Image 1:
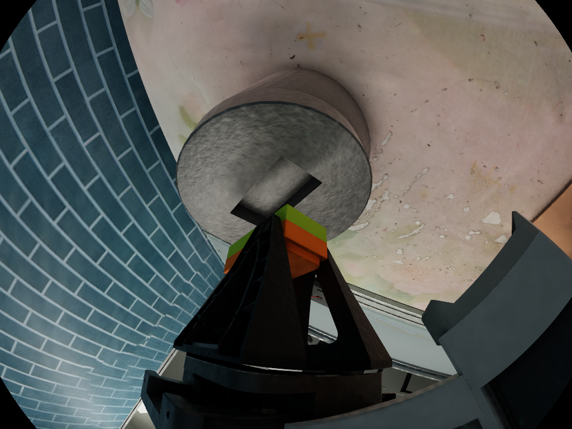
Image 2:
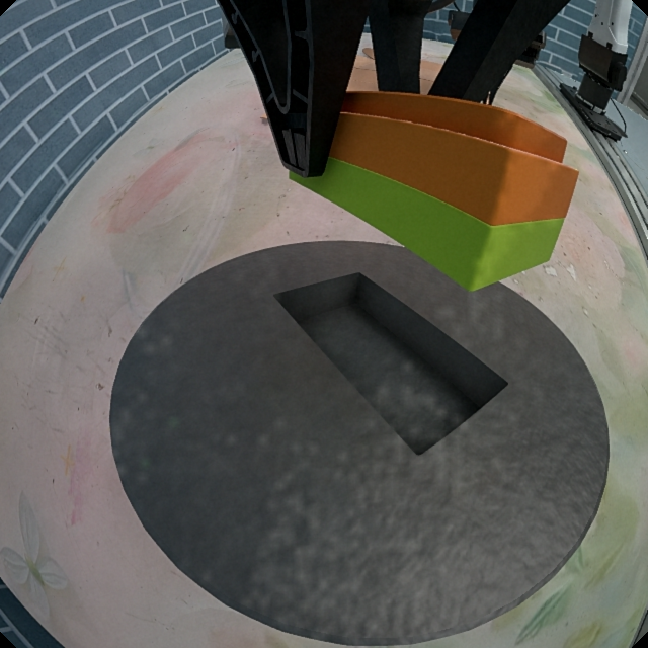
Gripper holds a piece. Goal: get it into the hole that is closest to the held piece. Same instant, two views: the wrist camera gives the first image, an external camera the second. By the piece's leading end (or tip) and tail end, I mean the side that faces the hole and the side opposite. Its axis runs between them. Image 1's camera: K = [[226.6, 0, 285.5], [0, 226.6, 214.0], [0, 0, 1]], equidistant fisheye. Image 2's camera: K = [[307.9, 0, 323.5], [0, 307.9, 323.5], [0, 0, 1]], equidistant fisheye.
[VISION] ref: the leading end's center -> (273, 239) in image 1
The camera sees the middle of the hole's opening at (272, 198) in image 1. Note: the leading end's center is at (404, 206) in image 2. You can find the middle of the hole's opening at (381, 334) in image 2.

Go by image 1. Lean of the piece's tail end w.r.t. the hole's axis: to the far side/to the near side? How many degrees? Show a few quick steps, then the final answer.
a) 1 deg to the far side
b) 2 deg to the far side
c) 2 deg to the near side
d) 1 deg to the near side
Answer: Leading end at (273, 239)
10 mm back along its center line: (271, 252)
If it were straight, that would be at (272, 252)
The difference has a component of 0.3 px to the far side
At about 0.87 px/mm, that's 0.3 / 0.87 = 0.3 mm
Its tail end leans asin(0.3 / 10) = 2° that way, so its leading end points to the near side
=> b
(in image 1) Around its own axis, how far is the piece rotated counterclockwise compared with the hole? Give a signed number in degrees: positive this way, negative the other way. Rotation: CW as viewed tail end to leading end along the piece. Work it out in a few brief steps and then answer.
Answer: Across its leading end, its midline runs from (253, 228) to (291, 248)
Matched to the hole, that would run from (252, 229) to (291, 248)
So it's rolled about 2° clockwise
=> -2
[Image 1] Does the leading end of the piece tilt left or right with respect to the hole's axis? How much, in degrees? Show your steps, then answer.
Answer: Leading end at (273, 239)
10 mm back along its center line: (271, 252)
If it were straight, that would be at (272, 252)
The difference has a component of 1.1 px left
At about 1.65 px/mm, that's 1.1 / 1.65 = 0.7 mm
Its tail end leans asin(0.7 / 10) = 4° that way, so its leading end points right
=> Right, 4 deg
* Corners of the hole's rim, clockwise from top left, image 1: (281, 155), (322, 182), (266, 230), (229, 213)
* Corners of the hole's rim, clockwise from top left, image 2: (272, 294), (359, 272), (509, 383), (418, 456)
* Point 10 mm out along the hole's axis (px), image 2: (386, 305)
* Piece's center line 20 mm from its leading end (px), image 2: (416, 121)
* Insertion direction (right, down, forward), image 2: [-0.04, 0.80, 0.59]
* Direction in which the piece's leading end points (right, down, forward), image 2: [-0.04, 0.76, 0.65]
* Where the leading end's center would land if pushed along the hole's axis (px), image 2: (383, 331)
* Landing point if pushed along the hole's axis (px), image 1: (275, 198)
